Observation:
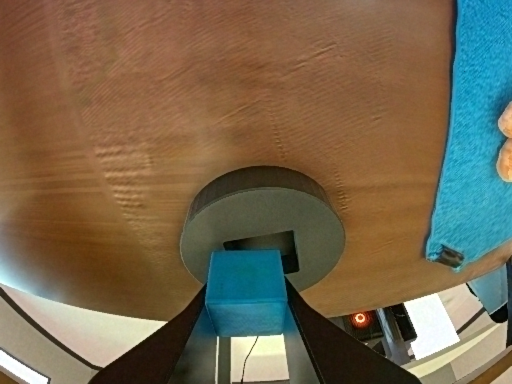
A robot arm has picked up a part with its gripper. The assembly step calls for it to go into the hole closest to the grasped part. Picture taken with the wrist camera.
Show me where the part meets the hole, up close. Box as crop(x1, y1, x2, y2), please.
crop(150, 194, 340, 384)
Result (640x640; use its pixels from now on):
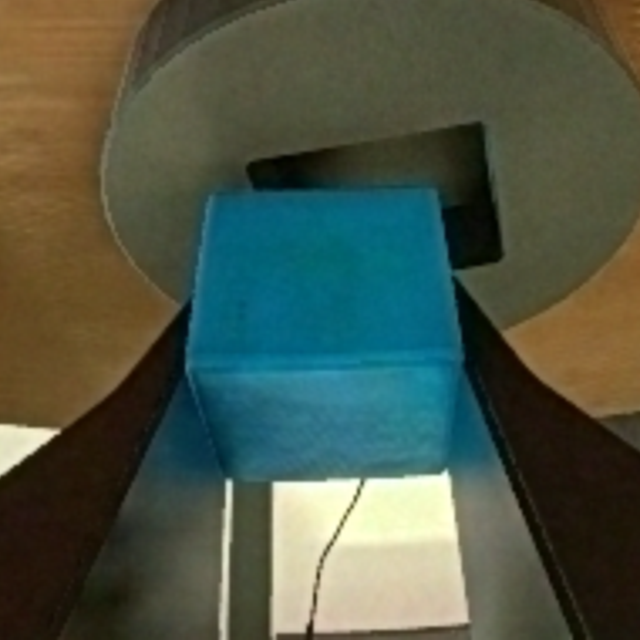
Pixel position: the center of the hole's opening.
(384, 217)
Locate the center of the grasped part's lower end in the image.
(326, 258)
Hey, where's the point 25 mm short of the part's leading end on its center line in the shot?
(328, 407)
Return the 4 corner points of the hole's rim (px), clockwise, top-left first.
(242, 161), (488, 119), (505, 261), (299, 294)
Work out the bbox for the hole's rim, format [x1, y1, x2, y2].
[242, 119, 505, 294]
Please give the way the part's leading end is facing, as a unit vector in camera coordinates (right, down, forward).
[-0.04, -0.48, 0.88]
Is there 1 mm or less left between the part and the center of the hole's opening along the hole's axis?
no
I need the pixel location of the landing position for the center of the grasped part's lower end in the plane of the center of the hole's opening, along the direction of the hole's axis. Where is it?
(325, 210)
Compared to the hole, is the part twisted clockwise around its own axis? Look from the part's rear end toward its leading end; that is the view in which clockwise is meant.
yes
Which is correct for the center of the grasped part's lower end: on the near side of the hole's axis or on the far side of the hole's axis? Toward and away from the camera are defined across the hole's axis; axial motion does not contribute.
near side
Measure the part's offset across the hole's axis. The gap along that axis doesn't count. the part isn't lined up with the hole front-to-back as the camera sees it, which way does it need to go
back, away from the camera
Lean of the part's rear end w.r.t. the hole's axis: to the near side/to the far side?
near side
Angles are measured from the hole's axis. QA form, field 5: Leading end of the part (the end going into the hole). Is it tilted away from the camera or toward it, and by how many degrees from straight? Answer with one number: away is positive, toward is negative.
5°
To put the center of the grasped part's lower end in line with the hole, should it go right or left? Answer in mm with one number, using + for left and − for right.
-8.7
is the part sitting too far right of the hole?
no
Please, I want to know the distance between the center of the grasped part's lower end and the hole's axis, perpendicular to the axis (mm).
9.0 mm
